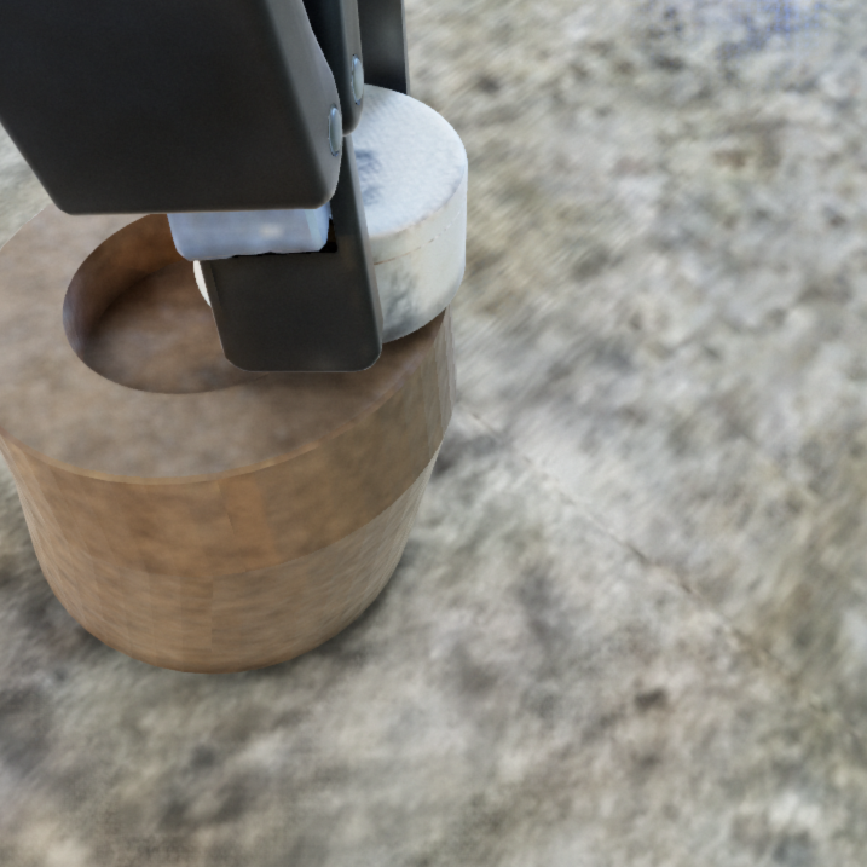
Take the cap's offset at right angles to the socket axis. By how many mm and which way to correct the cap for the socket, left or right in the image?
19.5 mm left
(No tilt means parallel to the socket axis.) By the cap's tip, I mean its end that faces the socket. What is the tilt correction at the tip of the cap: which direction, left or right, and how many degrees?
Right, 6°
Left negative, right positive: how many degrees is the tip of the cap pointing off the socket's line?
-6°
